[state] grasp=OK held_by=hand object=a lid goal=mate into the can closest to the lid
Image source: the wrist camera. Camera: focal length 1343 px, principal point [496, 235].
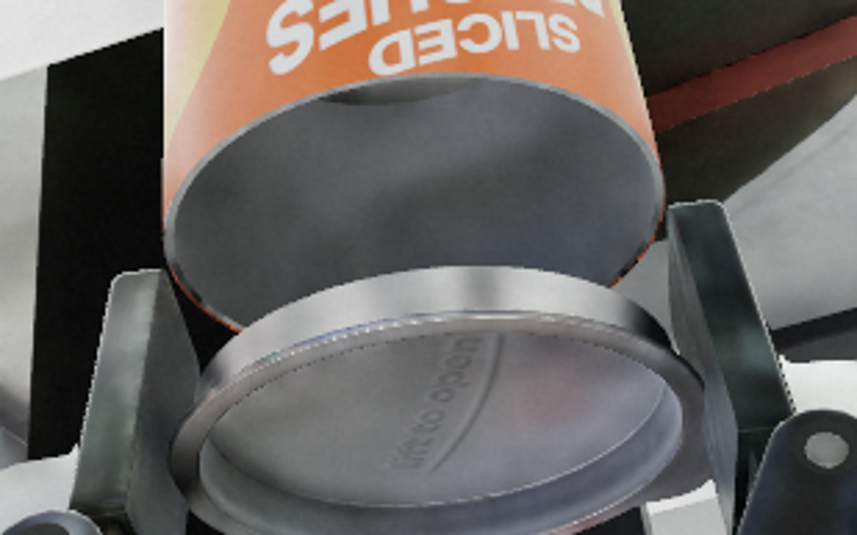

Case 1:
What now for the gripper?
Move the lid 9 mm nearer to the camera. Then push it straight in.
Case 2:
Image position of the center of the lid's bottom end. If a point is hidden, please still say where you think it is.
[438, 401]
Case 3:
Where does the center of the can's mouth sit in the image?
[419, 233]
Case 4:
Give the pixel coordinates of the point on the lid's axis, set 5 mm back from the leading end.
[442, 437]
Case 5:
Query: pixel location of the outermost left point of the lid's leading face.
[198, 429]
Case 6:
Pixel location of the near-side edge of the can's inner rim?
[400, 75]
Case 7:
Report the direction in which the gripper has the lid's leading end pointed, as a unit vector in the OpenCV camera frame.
[-0.12, -0.81, 0.57]
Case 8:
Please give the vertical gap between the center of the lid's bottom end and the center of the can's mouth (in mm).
20 mm
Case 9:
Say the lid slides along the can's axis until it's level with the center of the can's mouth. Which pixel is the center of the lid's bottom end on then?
[423, 271]
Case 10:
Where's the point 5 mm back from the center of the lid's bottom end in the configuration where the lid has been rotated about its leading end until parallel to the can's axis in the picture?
[443, 437]
